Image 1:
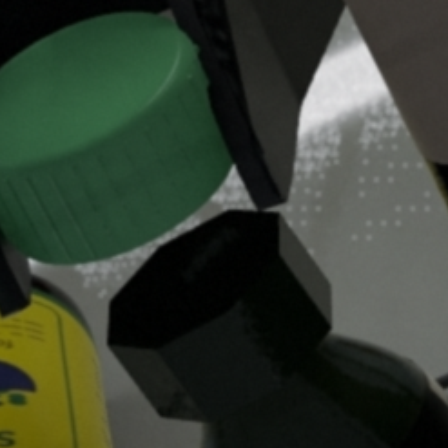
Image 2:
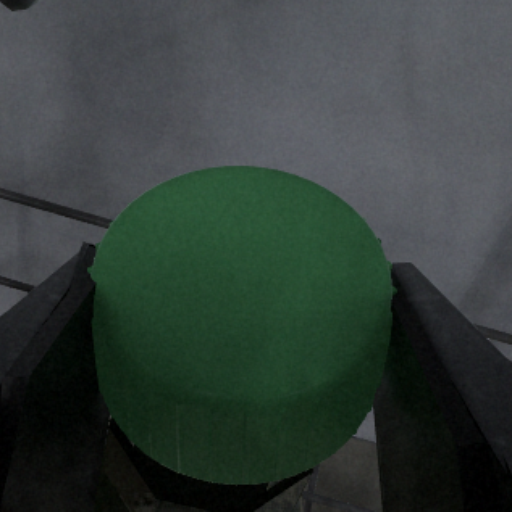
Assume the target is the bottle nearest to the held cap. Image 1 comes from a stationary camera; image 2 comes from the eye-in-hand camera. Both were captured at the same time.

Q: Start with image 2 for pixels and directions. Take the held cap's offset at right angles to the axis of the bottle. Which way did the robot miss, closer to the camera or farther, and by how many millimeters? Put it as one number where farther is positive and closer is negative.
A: -1 mm
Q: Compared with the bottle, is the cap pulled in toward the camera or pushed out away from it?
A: Pulled in
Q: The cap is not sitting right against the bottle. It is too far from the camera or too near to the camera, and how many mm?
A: Too near to the camera, by 1 mm.
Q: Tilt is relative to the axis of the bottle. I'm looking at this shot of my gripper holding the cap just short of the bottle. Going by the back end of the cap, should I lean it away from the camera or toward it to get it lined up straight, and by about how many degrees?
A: Toward the camera, 3°
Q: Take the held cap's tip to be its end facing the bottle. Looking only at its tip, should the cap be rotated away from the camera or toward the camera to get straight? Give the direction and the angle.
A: Away from the camera, 3°
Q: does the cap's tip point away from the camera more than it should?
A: no
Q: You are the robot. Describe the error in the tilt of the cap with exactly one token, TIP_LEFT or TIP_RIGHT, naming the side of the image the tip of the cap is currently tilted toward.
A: TIP_RIGHT
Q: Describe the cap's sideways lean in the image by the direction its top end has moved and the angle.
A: Left, 8°
